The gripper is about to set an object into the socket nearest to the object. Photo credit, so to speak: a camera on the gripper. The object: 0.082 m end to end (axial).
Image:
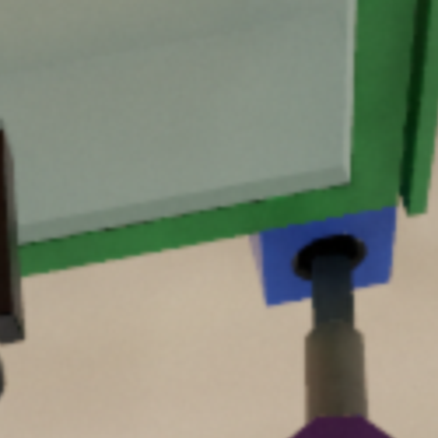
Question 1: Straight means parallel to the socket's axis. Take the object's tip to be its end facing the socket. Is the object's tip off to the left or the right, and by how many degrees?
The right, 10°
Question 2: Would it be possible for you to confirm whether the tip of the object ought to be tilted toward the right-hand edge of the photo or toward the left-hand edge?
It ought to be tilted toward the left-hand edge.
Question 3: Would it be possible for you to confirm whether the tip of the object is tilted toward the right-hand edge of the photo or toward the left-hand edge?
It is tilted toward the right-hand edge.
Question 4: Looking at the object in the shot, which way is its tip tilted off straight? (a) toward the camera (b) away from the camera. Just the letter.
b
